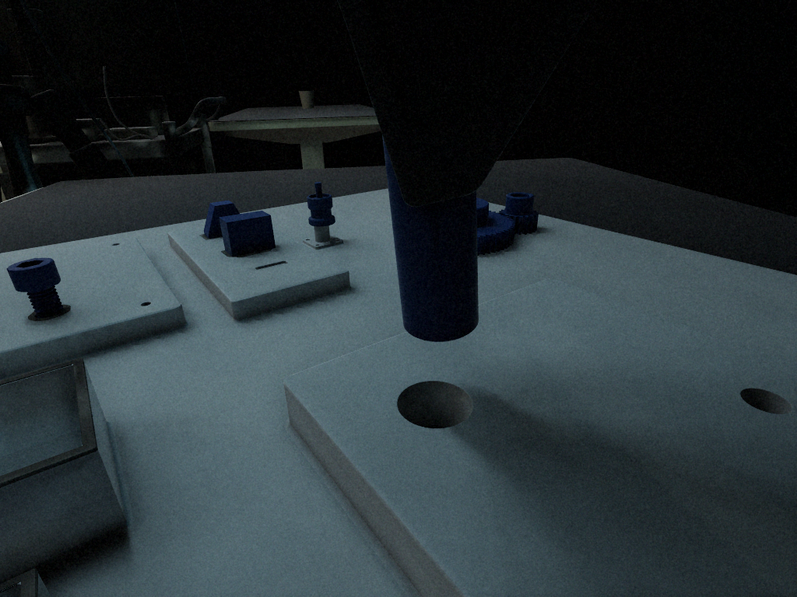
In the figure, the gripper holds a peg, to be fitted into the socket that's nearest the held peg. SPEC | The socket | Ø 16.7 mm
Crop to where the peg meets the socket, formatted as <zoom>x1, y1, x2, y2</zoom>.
<zoom>300, 170, 610, 480</zoom>
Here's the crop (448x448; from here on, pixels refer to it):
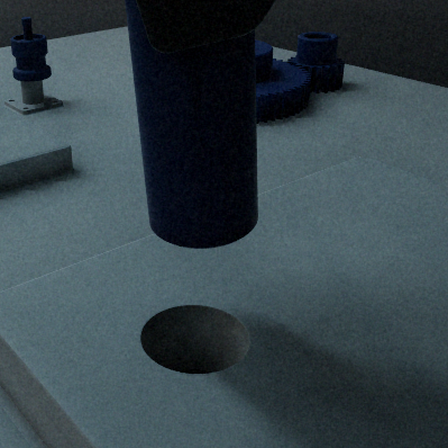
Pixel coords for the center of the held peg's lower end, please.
(203, 219)
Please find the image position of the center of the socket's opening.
(195, 336)
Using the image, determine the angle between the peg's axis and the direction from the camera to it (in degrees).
58°
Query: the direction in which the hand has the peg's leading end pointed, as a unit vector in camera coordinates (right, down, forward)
[0.10, 0.87, 0.48]
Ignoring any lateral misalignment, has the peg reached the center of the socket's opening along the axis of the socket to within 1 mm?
no
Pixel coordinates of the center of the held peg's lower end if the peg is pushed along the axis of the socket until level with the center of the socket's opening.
(201, 323)
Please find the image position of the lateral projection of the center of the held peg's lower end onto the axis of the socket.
(196, 230)
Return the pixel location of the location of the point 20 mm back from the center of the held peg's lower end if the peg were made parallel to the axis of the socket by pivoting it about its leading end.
(205, 89)
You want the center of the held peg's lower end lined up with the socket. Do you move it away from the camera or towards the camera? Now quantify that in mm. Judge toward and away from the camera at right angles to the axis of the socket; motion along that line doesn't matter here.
towards, 3.3 mm
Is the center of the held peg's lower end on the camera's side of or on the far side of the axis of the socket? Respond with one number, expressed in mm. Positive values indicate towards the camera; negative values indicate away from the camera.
-3.3
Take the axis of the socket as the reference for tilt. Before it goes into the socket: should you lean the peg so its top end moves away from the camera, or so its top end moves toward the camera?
away
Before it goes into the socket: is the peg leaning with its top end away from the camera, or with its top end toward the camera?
toward
